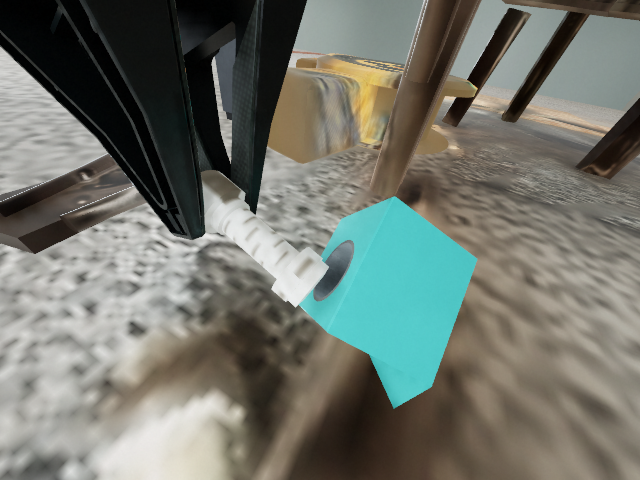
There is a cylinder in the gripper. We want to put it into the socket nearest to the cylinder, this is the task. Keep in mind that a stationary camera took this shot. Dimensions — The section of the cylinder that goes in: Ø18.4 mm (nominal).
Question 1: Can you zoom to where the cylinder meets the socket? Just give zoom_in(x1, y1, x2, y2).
zoom_in(30, 100, 380, 450)
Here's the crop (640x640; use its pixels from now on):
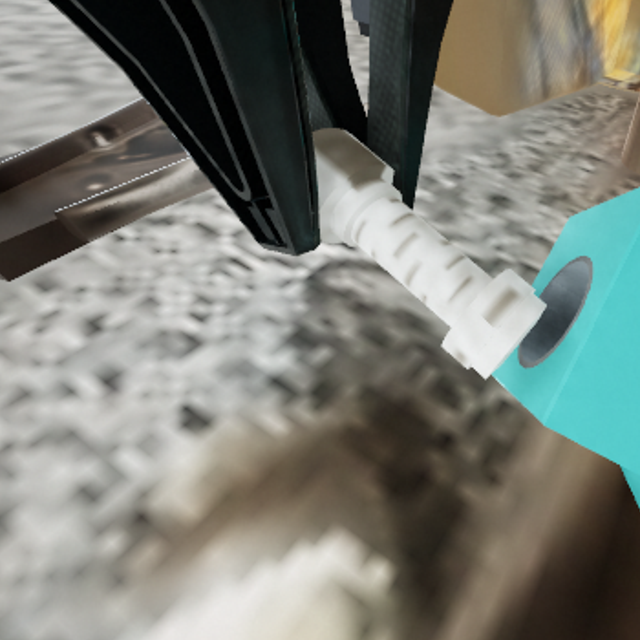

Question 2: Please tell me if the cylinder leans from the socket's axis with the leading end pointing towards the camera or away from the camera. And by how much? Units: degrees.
19 degrees towards

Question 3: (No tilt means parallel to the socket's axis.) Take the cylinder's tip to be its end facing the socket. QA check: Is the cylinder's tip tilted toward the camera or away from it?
The tip is tilted 19° toward the camera.

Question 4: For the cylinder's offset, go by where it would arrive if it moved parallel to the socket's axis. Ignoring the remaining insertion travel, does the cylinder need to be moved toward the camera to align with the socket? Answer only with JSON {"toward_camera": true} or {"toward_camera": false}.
{"toward_camera": false}

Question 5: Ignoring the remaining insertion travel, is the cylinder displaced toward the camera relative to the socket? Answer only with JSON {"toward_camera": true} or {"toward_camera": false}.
{"toward_camera": true}

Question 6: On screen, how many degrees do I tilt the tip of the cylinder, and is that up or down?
10°, up

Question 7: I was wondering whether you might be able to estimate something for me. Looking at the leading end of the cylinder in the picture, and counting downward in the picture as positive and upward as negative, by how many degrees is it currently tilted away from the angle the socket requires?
+10°

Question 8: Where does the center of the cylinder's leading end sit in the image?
(519, 343)

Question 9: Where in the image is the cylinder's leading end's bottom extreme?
(488, 380)

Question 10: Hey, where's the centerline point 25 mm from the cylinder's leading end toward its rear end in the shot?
(418, 256)

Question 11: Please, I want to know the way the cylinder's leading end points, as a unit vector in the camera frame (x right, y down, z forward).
[0.77, 0.63, -0.12]

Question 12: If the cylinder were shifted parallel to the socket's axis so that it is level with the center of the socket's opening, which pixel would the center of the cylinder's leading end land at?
(541, 356)

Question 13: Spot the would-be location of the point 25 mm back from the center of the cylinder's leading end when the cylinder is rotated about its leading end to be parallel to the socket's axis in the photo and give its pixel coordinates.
(394, 272)

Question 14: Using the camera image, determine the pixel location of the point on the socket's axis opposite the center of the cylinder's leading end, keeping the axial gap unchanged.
(533, 297)
